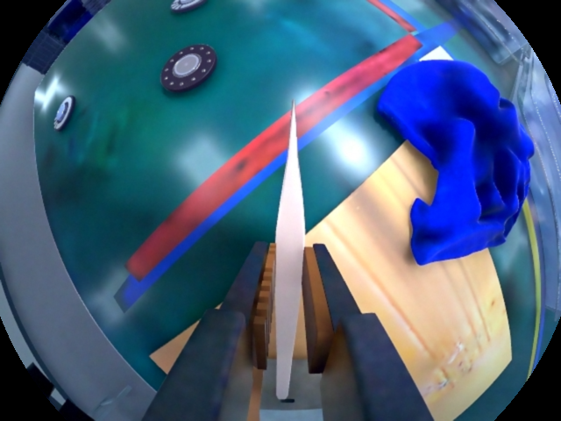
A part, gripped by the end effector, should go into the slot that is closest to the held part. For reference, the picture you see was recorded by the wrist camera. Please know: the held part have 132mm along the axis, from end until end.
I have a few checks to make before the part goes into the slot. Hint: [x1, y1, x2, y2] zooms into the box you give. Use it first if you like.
[240, 321, 340, 421]
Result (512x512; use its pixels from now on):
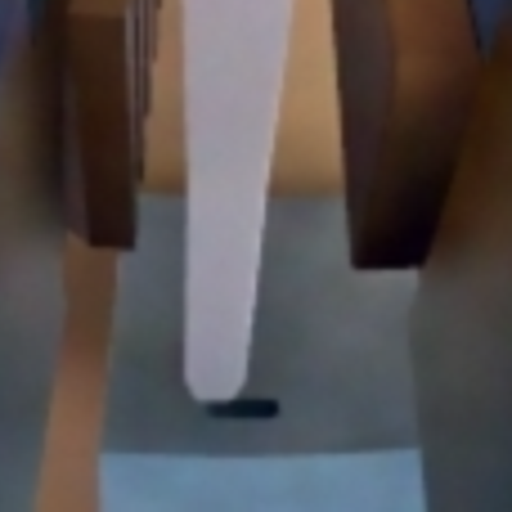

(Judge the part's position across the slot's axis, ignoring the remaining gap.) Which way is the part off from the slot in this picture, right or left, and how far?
Left, 3 mm

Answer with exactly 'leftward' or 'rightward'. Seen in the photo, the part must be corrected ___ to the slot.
rightward

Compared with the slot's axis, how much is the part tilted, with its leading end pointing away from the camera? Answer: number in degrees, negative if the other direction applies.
-1

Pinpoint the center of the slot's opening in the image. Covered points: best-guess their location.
[242, 408]

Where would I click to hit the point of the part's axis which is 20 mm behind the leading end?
[223, 257]

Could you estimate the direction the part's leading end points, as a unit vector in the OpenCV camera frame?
[-0.04, 1.00, -0.02]

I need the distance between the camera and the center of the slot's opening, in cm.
11.4 cm

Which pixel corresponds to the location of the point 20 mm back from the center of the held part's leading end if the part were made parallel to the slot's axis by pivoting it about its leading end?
[222, 259]

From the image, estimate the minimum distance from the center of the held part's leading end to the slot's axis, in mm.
3

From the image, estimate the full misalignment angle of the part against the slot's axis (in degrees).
1
